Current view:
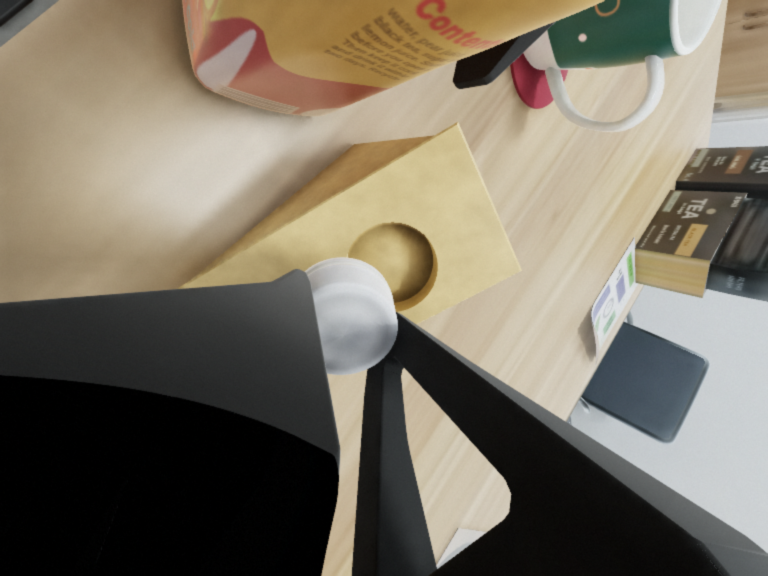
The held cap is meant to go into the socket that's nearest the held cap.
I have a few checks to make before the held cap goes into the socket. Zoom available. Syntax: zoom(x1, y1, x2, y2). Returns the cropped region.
zoom(160, 100, 460, 400)
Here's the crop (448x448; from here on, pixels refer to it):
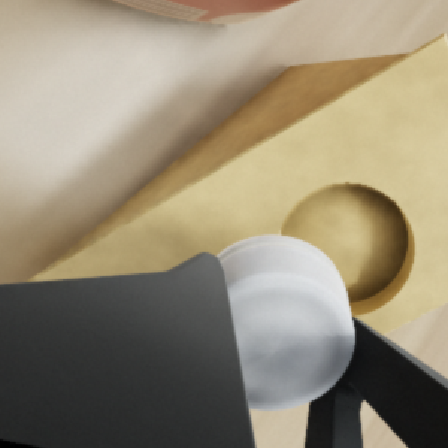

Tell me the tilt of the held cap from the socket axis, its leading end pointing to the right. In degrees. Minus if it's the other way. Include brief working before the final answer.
Leading end at [271, 304]
10 mm back along its center line: [273, 331]
If it were straight, that would be at [266, 324]
The difference has a component of 7.5 px to the right
At about 5.53 px/mm, that's 7.5 / 5.53 = 1.4 mm
Its rear end leans asin(1.4 / 10) = 8° that way, so its leading end points to the left
Answer: -8

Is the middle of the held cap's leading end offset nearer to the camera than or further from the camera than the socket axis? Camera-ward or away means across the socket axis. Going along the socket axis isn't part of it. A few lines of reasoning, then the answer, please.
Leading end at [271, 304], socket at [345, 253]
Gap along the axis ≈ 23.1 mm
Pushed straight in, it lands at [281, 270]
Its miss has a component of 21.2 px further from the camera
Scale that way ≈ 3.91 px/mm
Offset = 21.2 / 3.91 = 5.4 mm
Answer: further

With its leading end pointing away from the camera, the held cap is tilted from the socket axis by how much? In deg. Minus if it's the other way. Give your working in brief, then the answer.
Leading end at [271, 304]
10 mm back along its center line: [273, 331]
If it were straight, that would be at [266, 324]
The difference has a component of 7.2 px further from the camera
At about 5.04 px/mm, that's 7.2 / 5.04 = 1.4 mm
Its rear end leans asin(1.4 / 10) = 8° that way, so its leading end points nearer to the camera
Answer: -8

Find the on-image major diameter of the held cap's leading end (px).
151 px

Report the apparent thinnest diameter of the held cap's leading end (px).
129 px

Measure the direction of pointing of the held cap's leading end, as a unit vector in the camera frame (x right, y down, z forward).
[-0.15, -0.45, 0.88]

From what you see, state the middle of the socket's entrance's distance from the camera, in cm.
11.7 cm
